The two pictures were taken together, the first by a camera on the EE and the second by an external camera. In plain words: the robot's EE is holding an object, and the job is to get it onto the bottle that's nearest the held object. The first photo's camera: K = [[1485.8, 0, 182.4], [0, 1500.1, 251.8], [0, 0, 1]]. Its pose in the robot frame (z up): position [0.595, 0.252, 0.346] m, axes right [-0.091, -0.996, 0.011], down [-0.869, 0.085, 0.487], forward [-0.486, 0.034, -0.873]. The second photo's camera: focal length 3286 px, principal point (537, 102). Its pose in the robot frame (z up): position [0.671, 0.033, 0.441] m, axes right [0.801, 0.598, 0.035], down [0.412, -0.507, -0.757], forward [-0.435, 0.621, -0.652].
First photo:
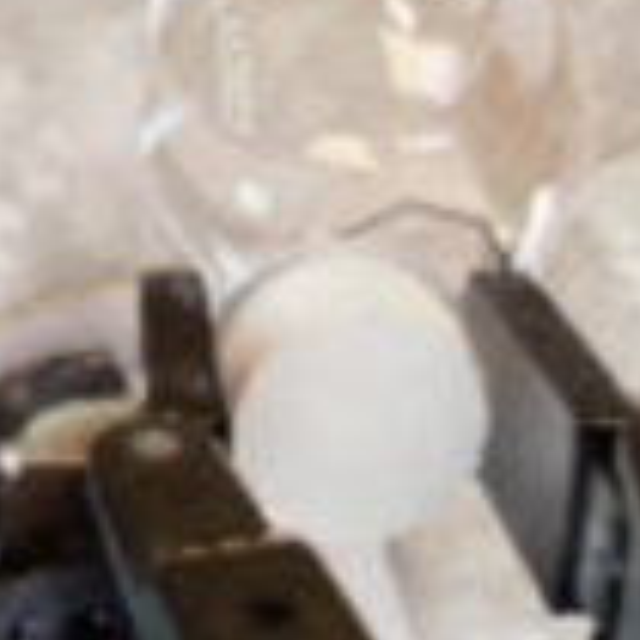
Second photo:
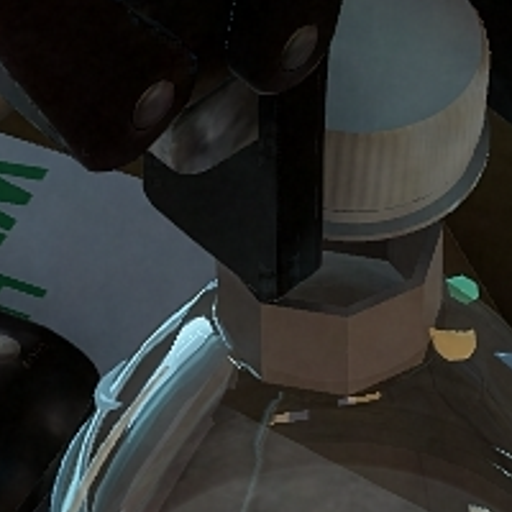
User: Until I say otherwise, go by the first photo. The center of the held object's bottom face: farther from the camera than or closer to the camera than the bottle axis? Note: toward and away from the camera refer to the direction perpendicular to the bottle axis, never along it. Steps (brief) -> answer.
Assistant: The first photo: leading end at (334, 365), bottle at (414, 294)
The second photo: leading end at (349, 134), bottle at (329, 237)
Let g be the gap along the axis, d the offset away from the first photo's camera, and s the offset to the right in the first photo
s ≈ -10.7 mm
In the first photo it looks 5.3 mm out along the axis: 0.53 g + 0.85 d + 0.05 s = 5.3
In the second photo it looks 2.2 mm across the axis (right is positive): -0.86 d - 0.51 s = 2.2
Solving: g = 4.9 mm, d = 3.8 mm
=> Farther
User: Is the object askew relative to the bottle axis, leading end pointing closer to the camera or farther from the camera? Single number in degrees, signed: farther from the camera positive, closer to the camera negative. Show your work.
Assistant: If it were straight, the object would be seen about 34° from end-on
It's seen about 28° from end-on
Its back end leans 34 - 28 = 6° closer to the camera, so its leading end points farther from the camera
=> +6
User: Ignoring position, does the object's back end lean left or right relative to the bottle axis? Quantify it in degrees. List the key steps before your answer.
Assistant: Leading end at (334, 365)
10 mm back along its center line: (350, 406)
If it were straight, that would be at (343, 416)
The difference has a component of 8.5 px right
At about 9.27 px/mm, that's 8.5 / 9.27 = 0.9 mm
Its back end leans asin(0.9 / 10) = 5° that way, so its leading end points left
=> 5° right
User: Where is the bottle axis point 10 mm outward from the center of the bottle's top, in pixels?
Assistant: (427, 341)
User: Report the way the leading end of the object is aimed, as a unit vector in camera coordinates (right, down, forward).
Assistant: [-0.07, -0.37, 0.93]
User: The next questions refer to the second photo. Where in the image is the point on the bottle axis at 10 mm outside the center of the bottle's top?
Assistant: (329, 168)
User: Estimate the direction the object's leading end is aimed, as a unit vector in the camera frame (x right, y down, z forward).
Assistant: [-0.09, 0.66, 0.74]
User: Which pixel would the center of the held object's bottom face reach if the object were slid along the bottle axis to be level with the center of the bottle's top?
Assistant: (349, 168)
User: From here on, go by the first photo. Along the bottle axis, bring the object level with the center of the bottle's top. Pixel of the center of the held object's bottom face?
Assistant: (330, 340)
